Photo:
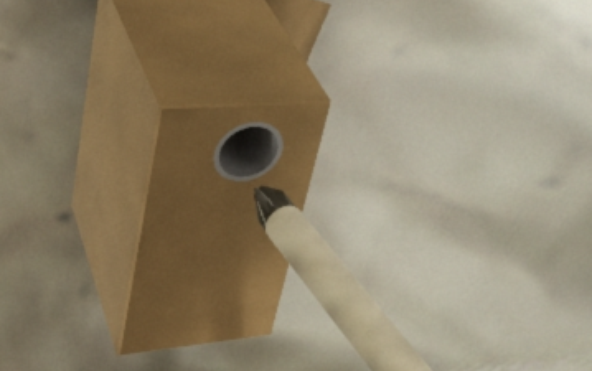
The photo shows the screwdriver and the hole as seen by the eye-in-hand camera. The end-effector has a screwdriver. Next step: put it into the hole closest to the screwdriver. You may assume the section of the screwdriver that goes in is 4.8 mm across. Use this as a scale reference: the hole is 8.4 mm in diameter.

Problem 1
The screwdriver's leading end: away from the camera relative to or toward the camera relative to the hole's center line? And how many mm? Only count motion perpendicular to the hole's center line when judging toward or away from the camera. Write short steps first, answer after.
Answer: Leading end at [258, 190], hole at [248, 152]
Gap along the axis ≈ 13.2 mm
Pushed straight in, it lands at [226, 128]
Its miss has a component of 30.9 px toward the camera
Scale that way ≈ 5.62 px/mm
Offset = 30.9 / 5.62 = 5.5 mm
Answer: 5.5 mm toward

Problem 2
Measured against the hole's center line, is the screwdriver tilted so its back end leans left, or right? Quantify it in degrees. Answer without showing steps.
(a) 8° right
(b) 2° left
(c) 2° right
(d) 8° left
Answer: a

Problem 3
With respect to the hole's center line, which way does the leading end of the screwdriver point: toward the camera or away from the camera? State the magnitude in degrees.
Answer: 0°
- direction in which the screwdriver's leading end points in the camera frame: [-0.51, -0.46, 0.73]
